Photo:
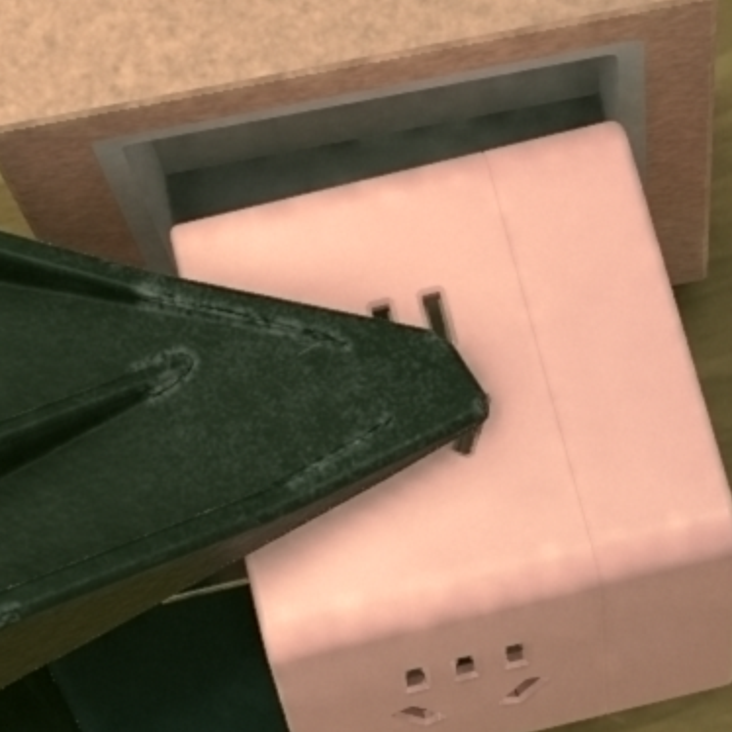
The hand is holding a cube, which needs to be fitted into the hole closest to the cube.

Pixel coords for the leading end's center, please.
[406, 257]
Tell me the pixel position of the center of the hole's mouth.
[386, 178]
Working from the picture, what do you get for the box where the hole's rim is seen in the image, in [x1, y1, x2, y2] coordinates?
[120, 52, 622, 288]
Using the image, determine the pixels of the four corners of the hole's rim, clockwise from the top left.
[120, 146], [617, 52], [622, 207], [183, 288]
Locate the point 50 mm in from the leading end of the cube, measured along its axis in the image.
[497, 606]
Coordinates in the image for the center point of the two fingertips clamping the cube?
[451, 420]
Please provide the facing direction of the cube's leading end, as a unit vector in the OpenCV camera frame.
[-0.22, -0.88, 0.42]
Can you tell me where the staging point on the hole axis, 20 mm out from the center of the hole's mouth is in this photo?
[412, 321]
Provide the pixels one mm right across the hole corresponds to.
7.6
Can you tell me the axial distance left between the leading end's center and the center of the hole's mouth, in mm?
11.3 mm
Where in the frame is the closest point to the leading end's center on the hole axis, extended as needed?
[400, 258]
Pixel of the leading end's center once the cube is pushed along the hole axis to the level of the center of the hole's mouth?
[392, 177]
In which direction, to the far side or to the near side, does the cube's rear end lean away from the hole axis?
near side
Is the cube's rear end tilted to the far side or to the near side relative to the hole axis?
near side
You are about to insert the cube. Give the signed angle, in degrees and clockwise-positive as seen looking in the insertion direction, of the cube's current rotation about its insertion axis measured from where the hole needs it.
+2°
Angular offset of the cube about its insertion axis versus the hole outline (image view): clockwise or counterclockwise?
clockwise
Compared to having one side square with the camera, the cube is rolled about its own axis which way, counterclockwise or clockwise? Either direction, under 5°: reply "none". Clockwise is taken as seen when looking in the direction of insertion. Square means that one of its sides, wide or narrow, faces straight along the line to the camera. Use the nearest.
none
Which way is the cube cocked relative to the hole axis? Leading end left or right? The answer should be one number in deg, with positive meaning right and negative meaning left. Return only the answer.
-4
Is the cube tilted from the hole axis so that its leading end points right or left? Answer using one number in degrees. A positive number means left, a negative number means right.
4
